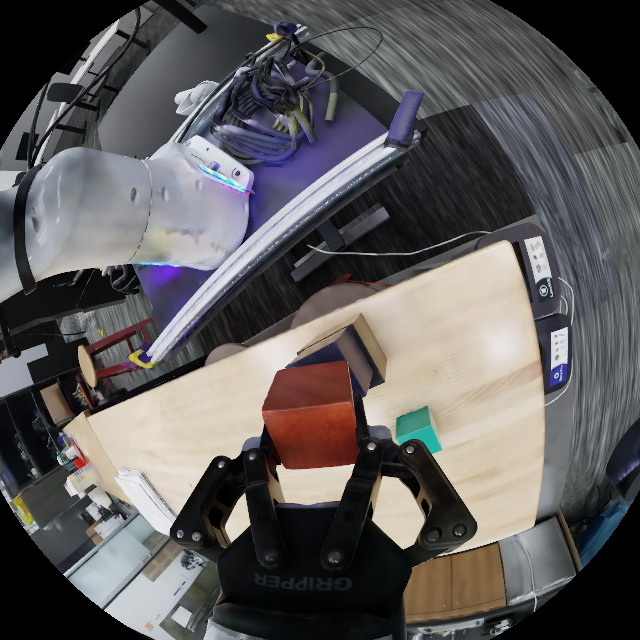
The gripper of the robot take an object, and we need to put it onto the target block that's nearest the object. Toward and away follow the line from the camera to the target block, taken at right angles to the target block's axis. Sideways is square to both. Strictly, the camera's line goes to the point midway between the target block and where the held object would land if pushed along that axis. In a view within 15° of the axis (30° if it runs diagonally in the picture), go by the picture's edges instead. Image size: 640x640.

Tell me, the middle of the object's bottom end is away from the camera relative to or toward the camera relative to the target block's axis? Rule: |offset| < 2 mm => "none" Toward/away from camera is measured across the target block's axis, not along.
away
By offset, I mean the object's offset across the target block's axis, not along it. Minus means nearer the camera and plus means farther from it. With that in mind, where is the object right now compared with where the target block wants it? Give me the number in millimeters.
+3.1 mm
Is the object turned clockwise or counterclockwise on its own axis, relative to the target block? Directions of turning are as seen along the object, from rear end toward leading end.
clockwise
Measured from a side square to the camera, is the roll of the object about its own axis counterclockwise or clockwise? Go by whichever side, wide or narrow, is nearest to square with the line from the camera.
counterclockwise
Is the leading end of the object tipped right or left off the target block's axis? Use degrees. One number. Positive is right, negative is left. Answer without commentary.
-15
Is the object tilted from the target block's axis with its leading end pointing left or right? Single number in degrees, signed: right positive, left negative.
-15
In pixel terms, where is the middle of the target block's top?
[324, 382]
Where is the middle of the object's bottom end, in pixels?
[318, 394]
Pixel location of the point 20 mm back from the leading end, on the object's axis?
[316, 410]
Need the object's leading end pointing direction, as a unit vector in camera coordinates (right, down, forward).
[0.04, -0.29, 0.95]
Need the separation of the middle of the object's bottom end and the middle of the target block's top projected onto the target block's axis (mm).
14.6 mm
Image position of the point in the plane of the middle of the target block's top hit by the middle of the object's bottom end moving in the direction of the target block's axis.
[323, 385]
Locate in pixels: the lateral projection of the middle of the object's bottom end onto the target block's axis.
[318, 390]
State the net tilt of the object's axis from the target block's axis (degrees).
15 degrees
